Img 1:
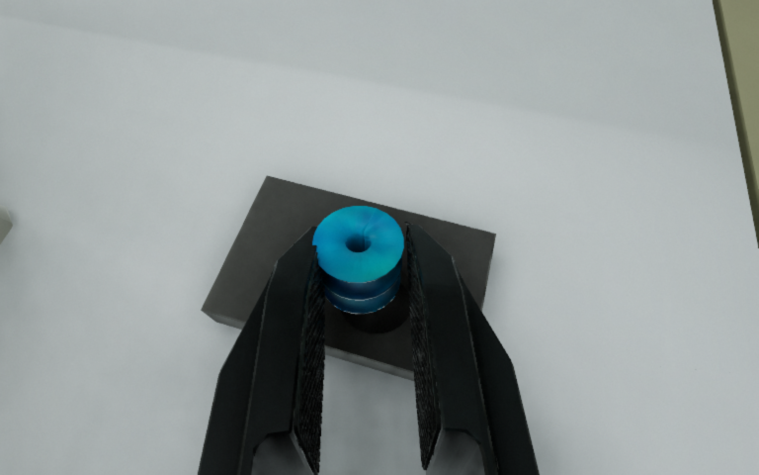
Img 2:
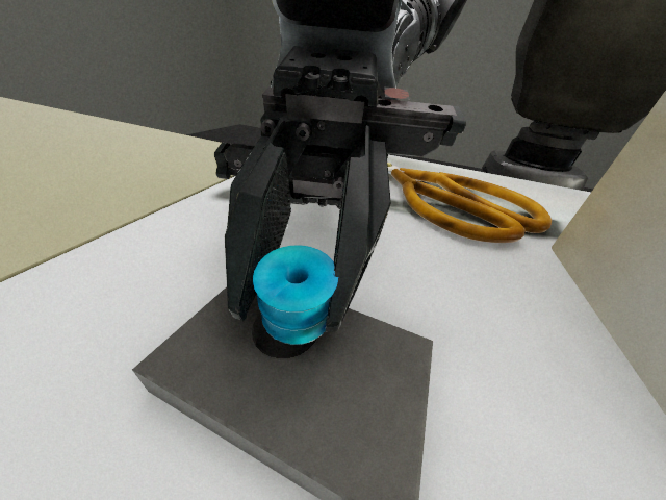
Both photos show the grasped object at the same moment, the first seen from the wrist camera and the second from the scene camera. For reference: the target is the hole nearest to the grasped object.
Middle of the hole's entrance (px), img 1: (376,295)
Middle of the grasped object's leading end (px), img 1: (360,276)
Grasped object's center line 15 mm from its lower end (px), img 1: (358,244)
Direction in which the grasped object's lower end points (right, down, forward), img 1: [0.00, 0.57, 0.82]
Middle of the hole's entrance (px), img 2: (286,327)
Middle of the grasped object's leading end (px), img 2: (297,310)
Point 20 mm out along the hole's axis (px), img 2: (285,282)
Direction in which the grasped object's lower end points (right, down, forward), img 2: [-0.08, 0.71, 0.70]
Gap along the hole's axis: 0.0109 m
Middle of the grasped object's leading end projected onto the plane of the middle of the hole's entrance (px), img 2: (297,332)
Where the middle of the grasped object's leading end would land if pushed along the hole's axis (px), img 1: (361,290)
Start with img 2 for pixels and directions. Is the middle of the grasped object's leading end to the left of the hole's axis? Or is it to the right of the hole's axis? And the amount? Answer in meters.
Right, 0.0035 m
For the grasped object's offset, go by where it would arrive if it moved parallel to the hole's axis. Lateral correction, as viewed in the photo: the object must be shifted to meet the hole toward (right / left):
Left
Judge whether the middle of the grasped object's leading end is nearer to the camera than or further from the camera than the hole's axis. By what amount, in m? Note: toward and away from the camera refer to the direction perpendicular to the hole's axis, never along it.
Nearer, 0.0024 m
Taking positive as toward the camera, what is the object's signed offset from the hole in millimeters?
+2.4 mm
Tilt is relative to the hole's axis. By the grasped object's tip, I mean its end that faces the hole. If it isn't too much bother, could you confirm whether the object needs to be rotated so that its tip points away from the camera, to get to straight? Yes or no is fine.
No
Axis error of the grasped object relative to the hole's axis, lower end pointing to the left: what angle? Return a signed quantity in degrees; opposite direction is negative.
-2
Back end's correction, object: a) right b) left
a
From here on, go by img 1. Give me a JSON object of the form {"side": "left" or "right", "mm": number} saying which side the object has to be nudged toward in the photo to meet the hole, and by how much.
{"side": "right", "mm": 3.9}
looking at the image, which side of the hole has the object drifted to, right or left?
left
